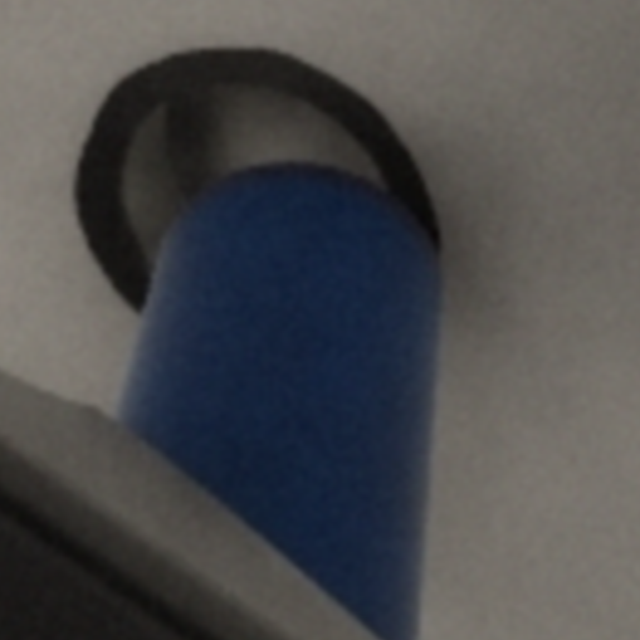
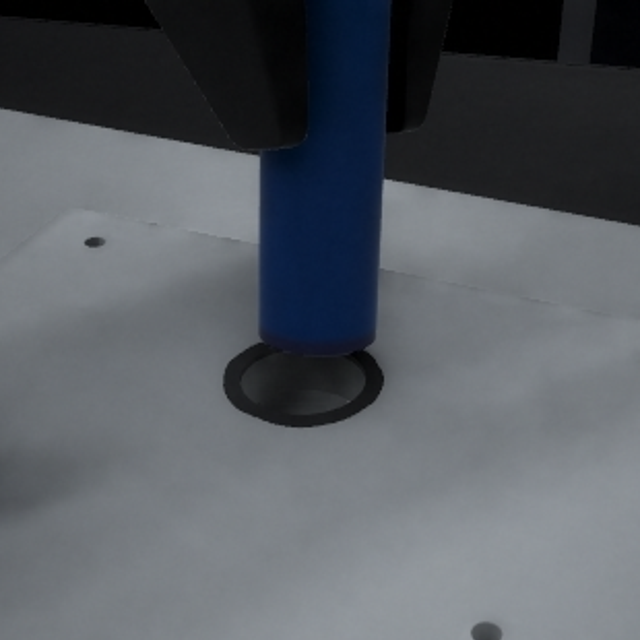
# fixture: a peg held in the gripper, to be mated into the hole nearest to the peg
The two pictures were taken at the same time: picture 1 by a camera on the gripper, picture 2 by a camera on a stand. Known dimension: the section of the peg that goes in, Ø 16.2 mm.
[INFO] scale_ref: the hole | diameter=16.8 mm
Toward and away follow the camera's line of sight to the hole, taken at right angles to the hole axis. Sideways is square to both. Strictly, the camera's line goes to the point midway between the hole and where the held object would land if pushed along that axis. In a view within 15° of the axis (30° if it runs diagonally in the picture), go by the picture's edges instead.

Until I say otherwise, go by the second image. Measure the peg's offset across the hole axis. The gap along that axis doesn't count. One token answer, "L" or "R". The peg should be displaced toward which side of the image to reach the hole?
L
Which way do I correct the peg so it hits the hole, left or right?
left
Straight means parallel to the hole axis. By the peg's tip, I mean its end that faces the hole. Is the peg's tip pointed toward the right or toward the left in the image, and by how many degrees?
Toward the left, 2°
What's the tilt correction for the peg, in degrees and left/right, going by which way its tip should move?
2° right
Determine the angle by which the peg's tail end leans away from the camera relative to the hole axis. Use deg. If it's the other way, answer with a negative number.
+12
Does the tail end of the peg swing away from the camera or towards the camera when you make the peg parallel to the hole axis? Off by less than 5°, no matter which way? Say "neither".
towards
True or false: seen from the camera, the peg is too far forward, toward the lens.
False
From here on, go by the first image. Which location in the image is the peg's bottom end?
[300, 283]
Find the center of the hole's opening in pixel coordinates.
[255, 217]
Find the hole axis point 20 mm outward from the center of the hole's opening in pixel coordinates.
[131, 407]
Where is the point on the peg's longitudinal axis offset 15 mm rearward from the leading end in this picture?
[272, 439]
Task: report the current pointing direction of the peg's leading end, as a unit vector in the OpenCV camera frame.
[0.10, -0.51, 0.85]
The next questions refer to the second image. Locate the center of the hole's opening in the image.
[303, 377]
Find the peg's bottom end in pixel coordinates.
[317, 336]
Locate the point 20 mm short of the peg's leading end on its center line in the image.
[321, 195]
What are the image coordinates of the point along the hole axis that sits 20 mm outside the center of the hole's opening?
[301, 249]
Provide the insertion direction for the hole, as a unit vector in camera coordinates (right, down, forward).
[-0.06, 0.83, 0.56]
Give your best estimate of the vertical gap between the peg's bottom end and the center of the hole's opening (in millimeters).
4.2
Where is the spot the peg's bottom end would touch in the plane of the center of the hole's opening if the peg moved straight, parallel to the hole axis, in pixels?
[317, 362]
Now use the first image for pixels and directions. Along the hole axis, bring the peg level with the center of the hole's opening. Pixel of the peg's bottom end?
[322, 246]
